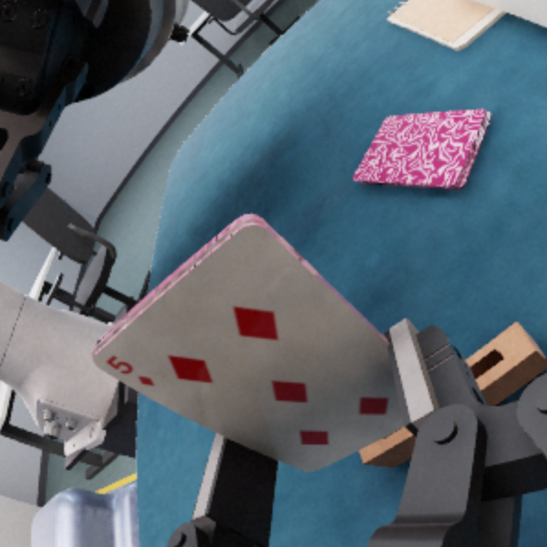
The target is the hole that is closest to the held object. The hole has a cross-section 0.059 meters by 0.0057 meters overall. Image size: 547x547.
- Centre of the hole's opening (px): (437, 397)
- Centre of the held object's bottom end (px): (374, 436)
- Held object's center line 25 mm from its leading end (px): (329, 411)
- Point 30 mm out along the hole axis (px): (395, 380)
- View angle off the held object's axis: 37°
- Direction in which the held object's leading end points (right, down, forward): [0.57, 0.61, 0.55]
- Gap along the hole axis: 25 mm
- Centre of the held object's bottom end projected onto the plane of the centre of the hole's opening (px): (412, 444)
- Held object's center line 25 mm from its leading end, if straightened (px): (324, 424)
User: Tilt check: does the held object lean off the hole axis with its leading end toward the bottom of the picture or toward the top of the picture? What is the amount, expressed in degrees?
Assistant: 10° down
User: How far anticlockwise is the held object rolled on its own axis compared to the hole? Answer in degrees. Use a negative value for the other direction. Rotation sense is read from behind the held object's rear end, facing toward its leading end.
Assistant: 0
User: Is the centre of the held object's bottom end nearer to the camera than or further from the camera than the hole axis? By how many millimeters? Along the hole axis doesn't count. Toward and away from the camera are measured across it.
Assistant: 4 mm further
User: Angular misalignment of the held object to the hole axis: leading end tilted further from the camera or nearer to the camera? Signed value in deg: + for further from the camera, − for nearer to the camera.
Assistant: 0
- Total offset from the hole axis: 21 mm
